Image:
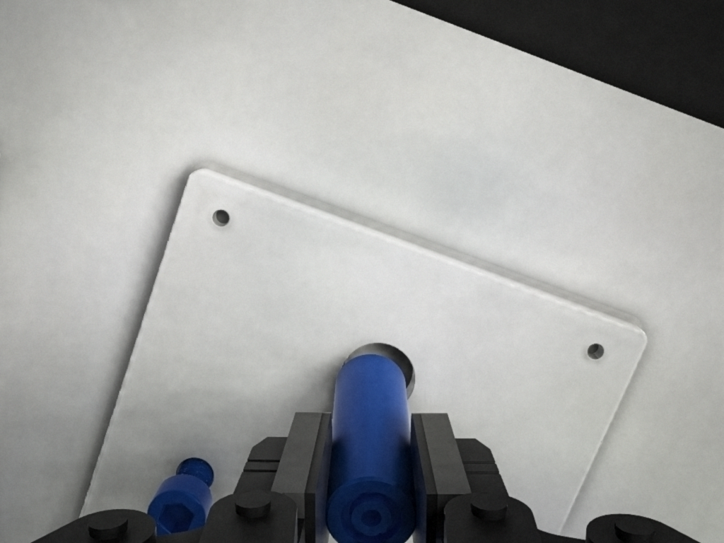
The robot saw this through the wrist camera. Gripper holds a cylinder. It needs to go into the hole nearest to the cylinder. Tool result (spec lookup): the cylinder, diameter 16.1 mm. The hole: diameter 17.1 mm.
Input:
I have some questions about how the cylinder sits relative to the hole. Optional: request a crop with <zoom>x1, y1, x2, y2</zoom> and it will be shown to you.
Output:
<zoom>260, 293, 510, 543</zoom>
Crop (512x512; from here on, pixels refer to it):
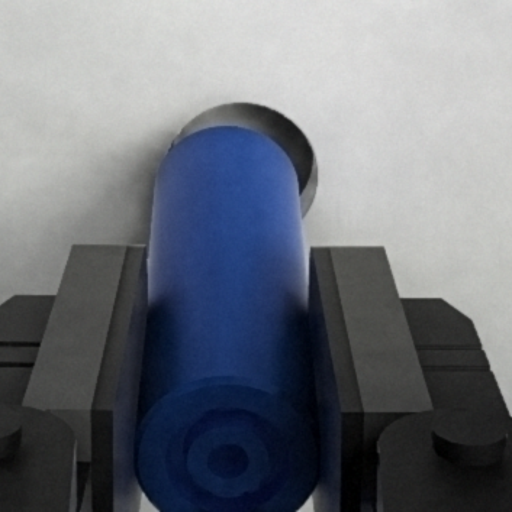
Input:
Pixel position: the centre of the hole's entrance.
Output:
x=240, y=176
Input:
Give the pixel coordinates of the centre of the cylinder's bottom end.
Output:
x=226, y=188
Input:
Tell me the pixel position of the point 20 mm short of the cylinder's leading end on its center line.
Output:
x=226, y=280
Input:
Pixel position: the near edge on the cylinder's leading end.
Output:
x=224, y=123
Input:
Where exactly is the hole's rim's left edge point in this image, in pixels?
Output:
x=163, y=178
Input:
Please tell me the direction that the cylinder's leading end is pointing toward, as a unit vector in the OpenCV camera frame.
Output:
[0.01, -0.33, 0.94]
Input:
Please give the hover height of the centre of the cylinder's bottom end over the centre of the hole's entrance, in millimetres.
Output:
1.5
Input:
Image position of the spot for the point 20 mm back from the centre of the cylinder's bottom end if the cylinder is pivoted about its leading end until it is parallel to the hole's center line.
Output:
x=227, y=257
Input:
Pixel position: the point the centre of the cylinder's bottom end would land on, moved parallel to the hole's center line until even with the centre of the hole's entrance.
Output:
x=226, y=184
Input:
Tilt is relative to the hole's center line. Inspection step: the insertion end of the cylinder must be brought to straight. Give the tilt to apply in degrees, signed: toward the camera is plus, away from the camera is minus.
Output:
-8°
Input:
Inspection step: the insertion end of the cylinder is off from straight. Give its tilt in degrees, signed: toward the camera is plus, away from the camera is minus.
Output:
8°
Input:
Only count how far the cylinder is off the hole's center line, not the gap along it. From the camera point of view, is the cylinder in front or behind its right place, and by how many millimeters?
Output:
Behind, 0.9 mm
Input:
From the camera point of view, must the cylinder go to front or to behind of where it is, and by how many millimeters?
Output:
To front, 0.9 mm
